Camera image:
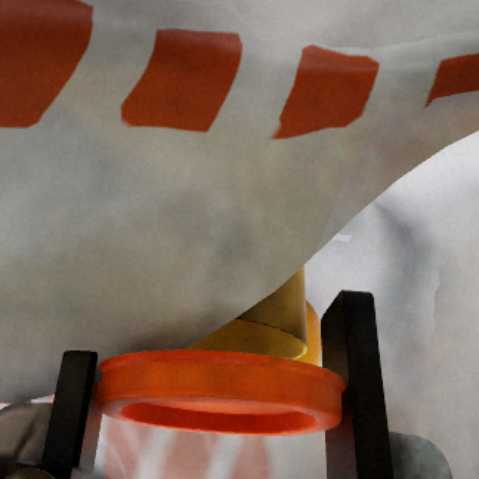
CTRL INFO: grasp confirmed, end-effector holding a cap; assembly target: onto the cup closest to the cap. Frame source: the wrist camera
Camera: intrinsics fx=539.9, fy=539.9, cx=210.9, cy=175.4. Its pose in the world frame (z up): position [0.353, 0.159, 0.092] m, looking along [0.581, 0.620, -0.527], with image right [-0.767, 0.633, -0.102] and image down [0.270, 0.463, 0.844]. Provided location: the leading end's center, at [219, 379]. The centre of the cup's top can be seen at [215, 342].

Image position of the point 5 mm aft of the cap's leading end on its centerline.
[219, 404]

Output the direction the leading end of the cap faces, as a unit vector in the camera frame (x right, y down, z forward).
[0.04, -0.85, 0.53]

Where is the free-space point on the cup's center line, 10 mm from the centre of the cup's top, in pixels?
[211, 384]

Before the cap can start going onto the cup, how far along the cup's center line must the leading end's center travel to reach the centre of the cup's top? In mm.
12.3 mm

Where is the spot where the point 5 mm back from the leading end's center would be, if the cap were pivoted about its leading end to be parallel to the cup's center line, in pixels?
[217, 404]

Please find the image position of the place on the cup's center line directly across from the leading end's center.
[210, 394]

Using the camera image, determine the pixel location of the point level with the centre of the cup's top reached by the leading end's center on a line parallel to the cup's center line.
[224, 322]

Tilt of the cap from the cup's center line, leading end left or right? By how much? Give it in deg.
4° left

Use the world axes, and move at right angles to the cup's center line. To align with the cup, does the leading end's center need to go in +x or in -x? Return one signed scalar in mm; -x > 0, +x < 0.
-12.7

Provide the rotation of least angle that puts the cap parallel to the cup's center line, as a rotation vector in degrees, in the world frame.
[2, 3, 0]

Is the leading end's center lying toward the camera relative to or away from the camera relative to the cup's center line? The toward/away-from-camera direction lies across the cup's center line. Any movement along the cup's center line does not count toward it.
toward

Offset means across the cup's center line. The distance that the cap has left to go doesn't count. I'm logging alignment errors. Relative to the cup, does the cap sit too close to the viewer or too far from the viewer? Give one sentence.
It sits too close to the viewer.

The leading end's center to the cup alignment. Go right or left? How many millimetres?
1.7 mm left

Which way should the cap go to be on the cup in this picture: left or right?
left

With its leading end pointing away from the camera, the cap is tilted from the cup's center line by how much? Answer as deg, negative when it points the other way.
0

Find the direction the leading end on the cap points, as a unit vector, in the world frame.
[0.05, -0.04, -1.00]

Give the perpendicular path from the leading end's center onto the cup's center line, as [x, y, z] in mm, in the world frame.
[12.7, 12.4, 0.0]
